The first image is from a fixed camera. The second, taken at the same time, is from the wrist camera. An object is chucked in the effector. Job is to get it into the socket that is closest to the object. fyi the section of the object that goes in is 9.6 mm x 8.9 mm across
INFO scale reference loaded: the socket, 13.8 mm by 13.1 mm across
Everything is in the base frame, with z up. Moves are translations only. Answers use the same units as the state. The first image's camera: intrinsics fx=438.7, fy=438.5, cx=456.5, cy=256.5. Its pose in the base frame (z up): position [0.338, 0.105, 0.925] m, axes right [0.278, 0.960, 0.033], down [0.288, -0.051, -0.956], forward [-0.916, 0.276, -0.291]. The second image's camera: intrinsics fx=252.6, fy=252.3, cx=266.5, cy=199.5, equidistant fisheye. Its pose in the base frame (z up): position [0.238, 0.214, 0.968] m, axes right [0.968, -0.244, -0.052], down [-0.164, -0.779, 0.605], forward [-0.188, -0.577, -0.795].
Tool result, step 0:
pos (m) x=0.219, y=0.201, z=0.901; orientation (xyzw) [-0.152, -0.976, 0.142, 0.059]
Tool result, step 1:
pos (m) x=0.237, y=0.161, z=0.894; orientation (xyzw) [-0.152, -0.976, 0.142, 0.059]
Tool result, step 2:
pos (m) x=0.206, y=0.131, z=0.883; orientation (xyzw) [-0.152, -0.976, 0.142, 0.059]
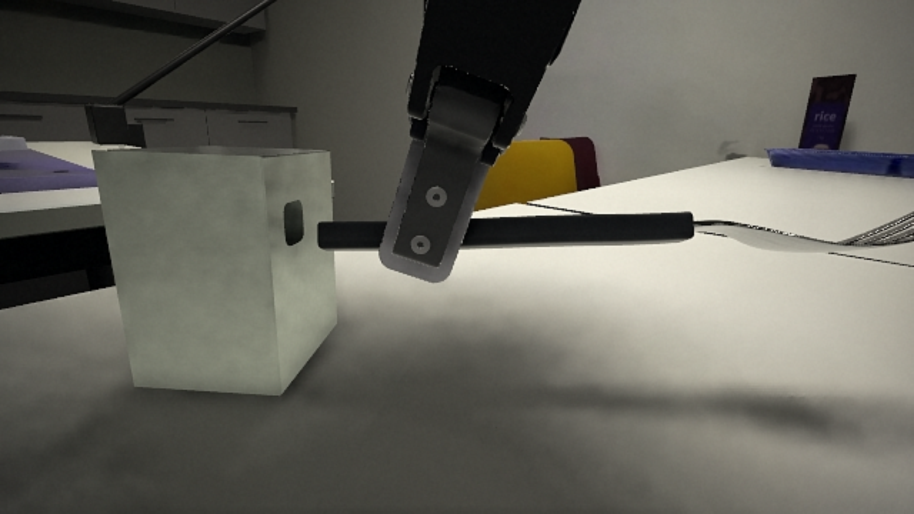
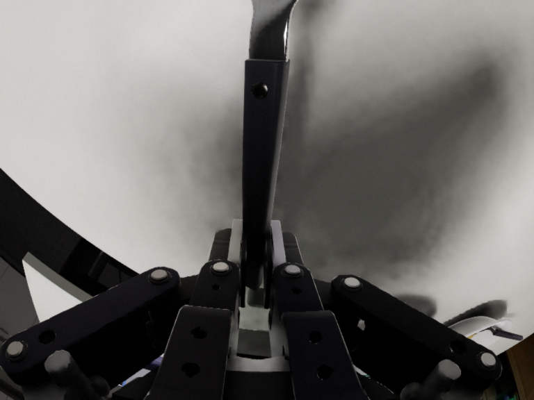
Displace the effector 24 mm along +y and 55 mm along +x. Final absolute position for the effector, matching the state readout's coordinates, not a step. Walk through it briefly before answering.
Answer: Now at x=0.206, y=0.131, z=0.883
Move by x=0.055, y=0.024, z=0.000
x: 0.206 + 0.055 = 0.261
y: 0.131 + 0.024 = 0.155
z: 0.883 + 0.000 = 0.883
Final answer: x=0.261, y=0.155, z=0.883

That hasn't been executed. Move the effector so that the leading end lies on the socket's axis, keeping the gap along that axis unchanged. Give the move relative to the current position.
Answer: x=0.004, y=-0.001, z=0.005
